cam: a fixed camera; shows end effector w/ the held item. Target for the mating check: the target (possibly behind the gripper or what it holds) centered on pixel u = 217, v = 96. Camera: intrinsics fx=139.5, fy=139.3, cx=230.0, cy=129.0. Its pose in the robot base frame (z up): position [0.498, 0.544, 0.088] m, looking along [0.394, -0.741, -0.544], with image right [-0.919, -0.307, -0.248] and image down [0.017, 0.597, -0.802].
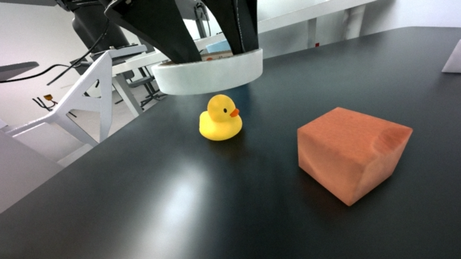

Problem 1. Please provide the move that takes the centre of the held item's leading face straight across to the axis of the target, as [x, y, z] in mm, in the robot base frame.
[0.2, 0.6, 0.0]
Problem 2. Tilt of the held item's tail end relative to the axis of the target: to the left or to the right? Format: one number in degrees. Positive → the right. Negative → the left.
+7
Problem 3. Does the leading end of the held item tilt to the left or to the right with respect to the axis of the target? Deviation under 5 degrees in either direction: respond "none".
left
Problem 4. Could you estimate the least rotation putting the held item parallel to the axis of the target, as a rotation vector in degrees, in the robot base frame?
[-3, 6, 0]
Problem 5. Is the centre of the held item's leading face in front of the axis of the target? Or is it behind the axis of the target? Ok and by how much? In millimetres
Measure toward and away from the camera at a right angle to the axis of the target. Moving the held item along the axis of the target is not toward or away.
Hard to tell from this view: somewhere between 6.0 mm in front and 6.0 mm behind. I'd look again from closer, or from another side.
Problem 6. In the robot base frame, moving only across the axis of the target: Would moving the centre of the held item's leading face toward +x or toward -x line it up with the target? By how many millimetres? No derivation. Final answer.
0.2 mm +x
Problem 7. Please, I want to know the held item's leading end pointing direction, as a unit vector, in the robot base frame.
[0.10, 0.05, -0.99]
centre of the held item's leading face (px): [212, 78]
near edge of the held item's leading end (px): [217, 93]
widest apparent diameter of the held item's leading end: 103 px
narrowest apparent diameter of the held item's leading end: 24 px
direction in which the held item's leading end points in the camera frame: [0.13, 0.83, 0.54]
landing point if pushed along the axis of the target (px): [217, 96]
